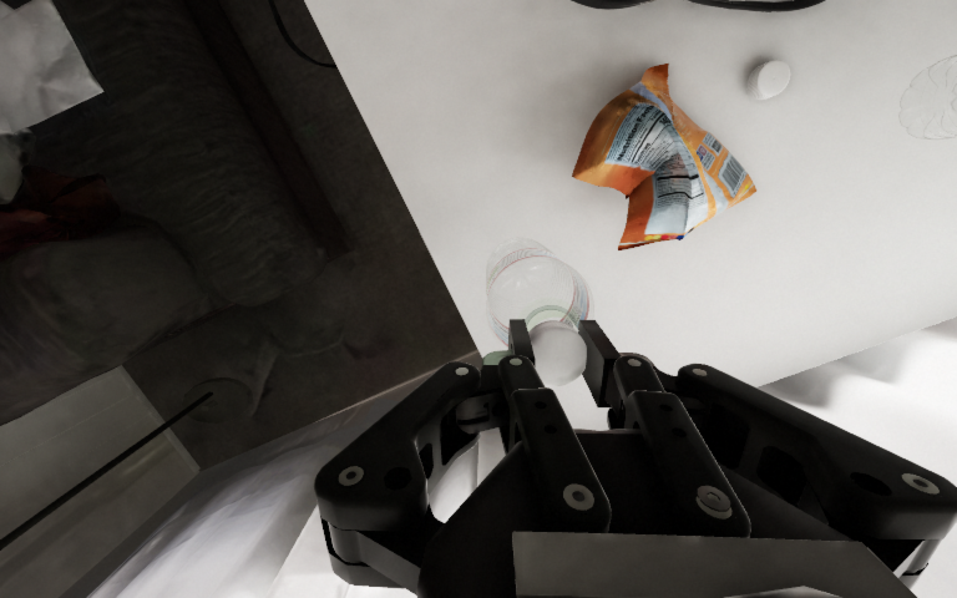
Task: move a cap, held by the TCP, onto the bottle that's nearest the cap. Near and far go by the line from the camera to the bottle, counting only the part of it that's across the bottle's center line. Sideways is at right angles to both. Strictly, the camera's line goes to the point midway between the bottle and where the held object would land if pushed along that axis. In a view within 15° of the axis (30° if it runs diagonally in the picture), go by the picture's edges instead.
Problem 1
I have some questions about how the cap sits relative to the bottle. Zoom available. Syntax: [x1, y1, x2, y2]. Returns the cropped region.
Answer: [500, 260, 630, 390]
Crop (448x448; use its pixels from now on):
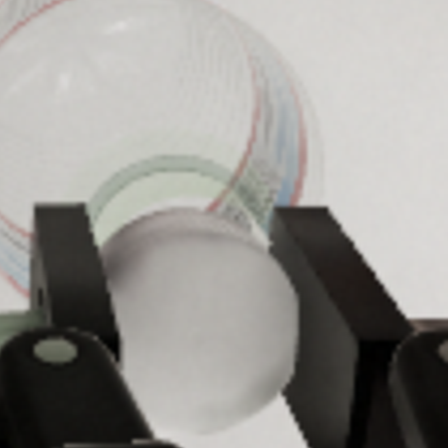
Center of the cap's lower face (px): (179, 308)
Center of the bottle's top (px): (173, 252)
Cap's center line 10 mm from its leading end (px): (194, 334)
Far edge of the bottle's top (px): (210, 336)
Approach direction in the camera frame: [0.03, -0.27, 0.96]
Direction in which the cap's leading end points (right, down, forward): [0.01, -0.18, 0.98]
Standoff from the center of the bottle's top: 14.0 mm
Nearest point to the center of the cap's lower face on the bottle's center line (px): (191, 290)
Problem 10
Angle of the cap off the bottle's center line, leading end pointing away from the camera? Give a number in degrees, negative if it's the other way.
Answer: 4
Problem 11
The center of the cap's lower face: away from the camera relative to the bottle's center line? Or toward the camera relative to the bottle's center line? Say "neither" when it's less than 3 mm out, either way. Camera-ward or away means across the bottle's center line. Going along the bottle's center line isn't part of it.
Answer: neither
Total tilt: 5 degrees
